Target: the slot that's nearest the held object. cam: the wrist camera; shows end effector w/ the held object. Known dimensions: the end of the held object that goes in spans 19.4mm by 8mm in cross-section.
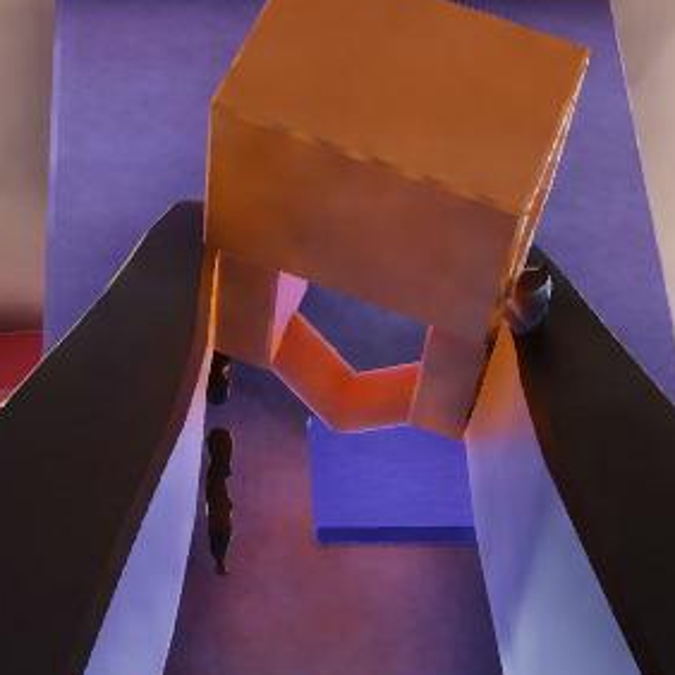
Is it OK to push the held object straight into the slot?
No. Roll the held object 24° anticlockwise, as seen from its tail end. Move the held object 0.94 cm to the right. Then slide it straight in.
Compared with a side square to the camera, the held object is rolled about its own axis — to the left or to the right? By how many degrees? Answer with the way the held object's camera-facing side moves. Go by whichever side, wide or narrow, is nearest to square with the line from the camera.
12° left
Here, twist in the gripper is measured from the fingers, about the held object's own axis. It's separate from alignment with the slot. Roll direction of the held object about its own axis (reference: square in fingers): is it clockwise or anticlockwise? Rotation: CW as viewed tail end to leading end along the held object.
Clockwise
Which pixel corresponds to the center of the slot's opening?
(455, 477)
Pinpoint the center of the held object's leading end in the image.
(344, 416)
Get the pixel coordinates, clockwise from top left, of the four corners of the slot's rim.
(307, 415), (587, 414), (607, 541), (314, 544)
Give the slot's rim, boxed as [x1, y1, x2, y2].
[307, 414, 607, 544]
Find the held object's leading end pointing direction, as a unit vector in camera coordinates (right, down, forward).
[-0.08, 0.58, 0.81]
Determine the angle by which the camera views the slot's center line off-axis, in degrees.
30
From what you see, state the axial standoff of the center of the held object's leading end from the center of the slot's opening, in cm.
0.43
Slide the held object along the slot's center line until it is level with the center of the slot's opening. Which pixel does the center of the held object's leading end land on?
(339, 444)
